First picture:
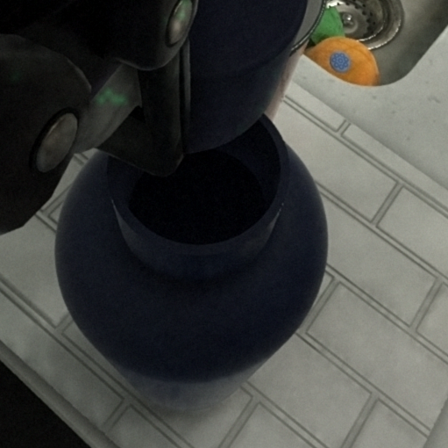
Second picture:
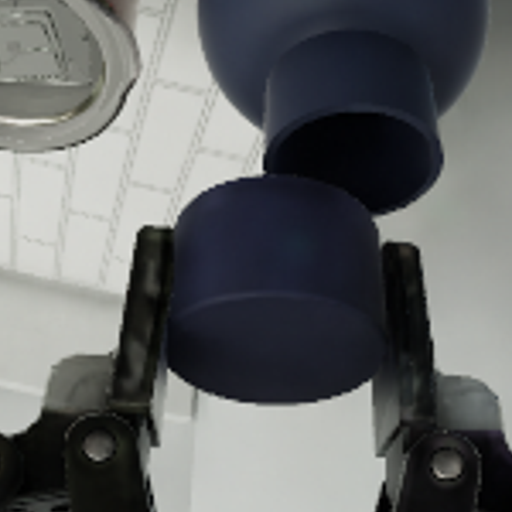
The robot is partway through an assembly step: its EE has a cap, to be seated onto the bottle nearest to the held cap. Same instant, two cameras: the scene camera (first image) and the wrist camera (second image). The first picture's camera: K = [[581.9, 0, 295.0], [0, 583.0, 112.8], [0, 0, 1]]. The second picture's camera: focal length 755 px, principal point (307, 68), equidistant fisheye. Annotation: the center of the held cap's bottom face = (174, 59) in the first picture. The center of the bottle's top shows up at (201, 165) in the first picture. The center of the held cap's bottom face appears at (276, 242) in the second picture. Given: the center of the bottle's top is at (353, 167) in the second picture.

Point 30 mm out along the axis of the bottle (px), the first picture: (205, 88)
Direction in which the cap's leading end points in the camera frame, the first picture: [-0.23, 0.46, 0.86]
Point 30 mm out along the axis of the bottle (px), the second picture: (361, 297)
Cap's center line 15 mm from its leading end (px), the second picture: (274, 302)
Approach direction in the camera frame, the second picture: [-0.01, -0.68, 0.73]
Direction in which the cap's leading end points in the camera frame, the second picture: [-0.01, -0.63, 0.78]
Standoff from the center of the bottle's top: 9.8 mm
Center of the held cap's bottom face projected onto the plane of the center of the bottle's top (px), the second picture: (276, 204)
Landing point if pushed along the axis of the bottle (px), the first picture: (174, 84)
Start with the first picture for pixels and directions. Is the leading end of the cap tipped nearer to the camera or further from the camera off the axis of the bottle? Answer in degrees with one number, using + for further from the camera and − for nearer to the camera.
+1
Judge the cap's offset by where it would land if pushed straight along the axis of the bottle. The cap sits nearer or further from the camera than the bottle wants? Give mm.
Further, 19.1 mm.
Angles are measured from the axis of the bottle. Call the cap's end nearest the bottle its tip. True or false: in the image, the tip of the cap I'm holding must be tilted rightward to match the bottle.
True
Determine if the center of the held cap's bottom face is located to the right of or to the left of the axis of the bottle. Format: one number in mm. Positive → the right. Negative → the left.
-5.4
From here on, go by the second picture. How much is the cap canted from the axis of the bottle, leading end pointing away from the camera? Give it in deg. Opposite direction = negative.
+4
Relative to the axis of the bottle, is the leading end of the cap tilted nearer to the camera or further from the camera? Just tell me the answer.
Further
